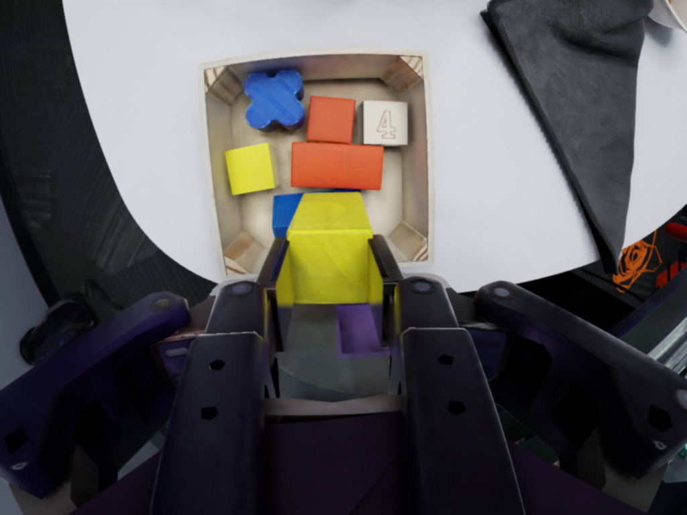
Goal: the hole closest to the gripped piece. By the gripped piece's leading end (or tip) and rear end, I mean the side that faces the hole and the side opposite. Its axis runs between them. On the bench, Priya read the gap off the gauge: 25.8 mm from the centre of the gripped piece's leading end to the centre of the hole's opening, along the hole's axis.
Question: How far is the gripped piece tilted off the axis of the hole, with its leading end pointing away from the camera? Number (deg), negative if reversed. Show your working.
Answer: Leading end at (332, 270)
20 mm back along its center line: (331, 227)
If it were straight, that would be at (331, 226)
The difference has a component of 1.1 px nearer to the camera
At about 0.55 px/mm, that's 1.1 / 0.55 = 2.0 mm
Its rear end leans asin(2.0 / 20) = 6° that way, so its leading end points further from the camera
Final answer: 6
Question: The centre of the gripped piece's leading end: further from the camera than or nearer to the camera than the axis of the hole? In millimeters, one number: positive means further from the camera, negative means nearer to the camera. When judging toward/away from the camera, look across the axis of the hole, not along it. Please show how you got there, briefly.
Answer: Leading end at (332, 270), hole at (372, 315)
Gap along the axis ≈ 25.8 mm
Pushed straight in, it lands at (333, 320)
Its miss has a component of 5.3 px nearer to the camera
Scale that way ≈ 1.0 px/mm
Offset = 5.3 / 1.0 = 5.3 mm
Final answer: -5.3
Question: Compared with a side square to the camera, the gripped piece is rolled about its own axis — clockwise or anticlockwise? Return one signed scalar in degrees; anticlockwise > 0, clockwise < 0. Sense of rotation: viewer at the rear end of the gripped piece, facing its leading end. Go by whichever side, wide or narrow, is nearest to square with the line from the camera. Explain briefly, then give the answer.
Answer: Across its leading end, its midline runs from (300, 270) to (364, 269)
Square to the camera, that would run from (299, 270) to (364, 269)
So it's rolled about 1° clockwise
Final answer: -1
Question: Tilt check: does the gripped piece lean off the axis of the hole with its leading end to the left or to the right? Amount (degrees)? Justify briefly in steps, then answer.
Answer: Leading end at (332, 270)
20 mm back along its center line: (331, 227)
If it were straight, that would be at (331, 226)
The difference has a component of 0.4 px to the right
At about 2.35 px/mm, that's 0.4 / 2.35 = 0.2 mm
Its rear end leans asin(0.2 / 20) = 1° that way, so its leading end points to the left
Final answer: left, 1°
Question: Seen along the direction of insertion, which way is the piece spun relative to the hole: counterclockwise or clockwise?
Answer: It's spun clockwise.
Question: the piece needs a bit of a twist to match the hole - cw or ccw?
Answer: ccw
